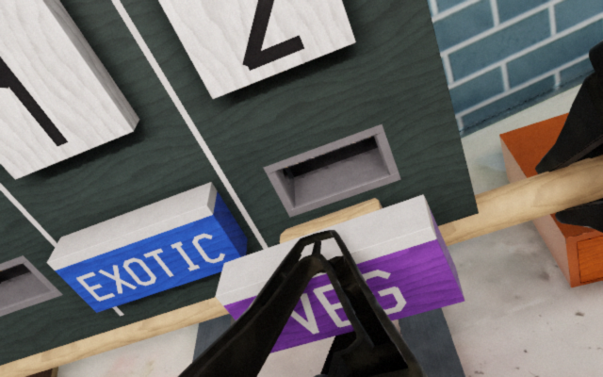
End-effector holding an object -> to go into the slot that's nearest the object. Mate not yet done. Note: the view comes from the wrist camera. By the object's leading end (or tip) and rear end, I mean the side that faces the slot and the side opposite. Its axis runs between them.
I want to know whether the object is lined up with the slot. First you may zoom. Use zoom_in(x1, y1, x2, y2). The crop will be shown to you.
zoom_in(170, 87, 460, 377)
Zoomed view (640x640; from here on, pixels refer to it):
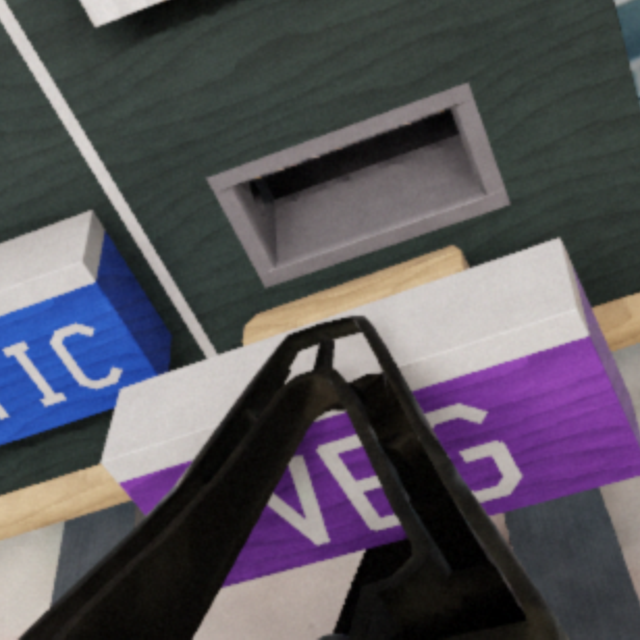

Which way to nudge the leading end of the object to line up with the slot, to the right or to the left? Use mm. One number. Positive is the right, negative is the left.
+1.5

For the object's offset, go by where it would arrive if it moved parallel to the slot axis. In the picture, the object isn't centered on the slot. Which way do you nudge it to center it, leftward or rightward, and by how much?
Rightward, 1.5 mm

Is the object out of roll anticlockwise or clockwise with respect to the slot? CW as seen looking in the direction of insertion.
anticlockwise

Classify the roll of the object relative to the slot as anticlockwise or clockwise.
anticlockwise

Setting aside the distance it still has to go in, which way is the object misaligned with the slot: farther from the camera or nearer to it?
Farther

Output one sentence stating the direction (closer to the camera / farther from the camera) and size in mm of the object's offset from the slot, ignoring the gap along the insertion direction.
The object is 10.6 mm farther from the camera.

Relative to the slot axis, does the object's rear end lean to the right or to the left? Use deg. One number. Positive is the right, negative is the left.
-6

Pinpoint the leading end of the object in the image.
(370, 311)

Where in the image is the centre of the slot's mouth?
(359, 191)

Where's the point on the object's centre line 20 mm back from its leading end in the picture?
(370, 391)

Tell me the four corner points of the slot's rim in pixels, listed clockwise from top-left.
(234, 187), (452, 108), (483, 195), (276, 267)

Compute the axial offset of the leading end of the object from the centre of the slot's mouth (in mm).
21.7

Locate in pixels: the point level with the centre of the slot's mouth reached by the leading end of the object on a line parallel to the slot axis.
(359, 238)

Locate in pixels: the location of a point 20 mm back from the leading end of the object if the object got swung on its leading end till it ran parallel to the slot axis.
(383, 391)
